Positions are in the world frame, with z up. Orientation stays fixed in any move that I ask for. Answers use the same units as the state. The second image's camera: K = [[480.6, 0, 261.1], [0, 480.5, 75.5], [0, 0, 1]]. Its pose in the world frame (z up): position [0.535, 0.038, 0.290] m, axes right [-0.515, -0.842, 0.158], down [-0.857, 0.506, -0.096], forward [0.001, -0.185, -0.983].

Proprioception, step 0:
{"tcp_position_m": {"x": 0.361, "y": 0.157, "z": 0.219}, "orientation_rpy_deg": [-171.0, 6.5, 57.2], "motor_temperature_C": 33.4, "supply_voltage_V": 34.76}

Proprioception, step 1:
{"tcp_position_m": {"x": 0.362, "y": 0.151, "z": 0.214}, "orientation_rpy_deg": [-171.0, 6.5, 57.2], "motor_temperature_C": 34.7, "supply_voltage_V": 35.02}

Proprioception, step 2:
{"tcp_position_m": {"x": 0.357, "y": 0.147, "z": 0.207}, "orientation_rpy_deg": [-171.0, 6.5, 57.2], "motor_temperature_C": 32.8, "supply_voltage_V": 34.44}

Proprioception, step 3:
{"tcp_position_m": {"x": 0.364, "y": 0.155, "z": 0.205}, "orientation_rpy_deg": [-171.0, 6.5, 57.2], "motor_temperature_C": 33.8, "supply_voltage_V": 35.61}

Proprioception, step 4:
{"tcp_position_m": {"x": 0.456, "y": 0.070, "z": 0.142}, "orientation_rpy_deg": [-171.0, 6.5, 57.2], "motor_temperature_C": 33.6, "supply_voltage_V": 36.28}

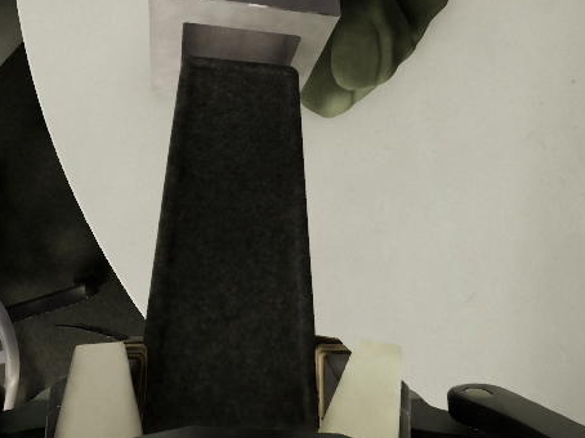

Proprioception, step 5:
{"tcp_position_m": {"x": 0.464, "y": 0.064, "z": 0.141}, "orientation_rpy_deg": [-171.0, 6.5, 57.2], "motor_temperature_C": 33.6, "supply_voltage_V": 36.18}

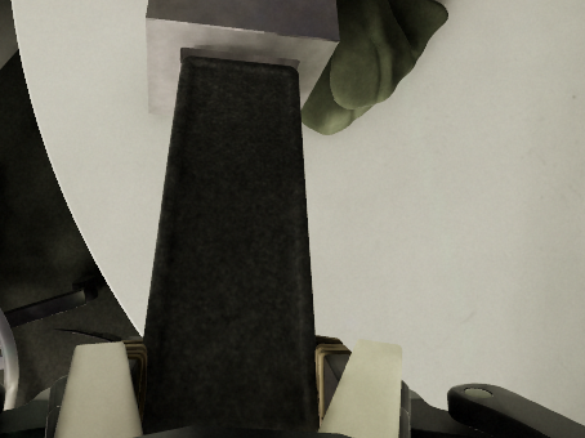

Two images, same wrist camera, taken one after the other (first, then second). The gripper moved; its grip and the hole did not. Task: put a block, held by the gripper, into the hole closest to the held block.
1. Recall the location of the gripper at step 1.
{"x": 0.362, "y": 0.151, "z": 0.214}

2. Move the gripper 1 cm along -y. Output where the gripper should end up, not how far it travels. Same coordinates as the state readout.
{"x": 0.464, "y": 0.054, "z": 0.141}

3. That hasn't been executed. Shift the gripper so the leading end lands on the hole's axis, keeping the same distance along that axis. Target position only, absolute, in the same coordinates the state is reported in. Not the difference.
{"x": 0.463, "y": 0.065, "z": 0.138}
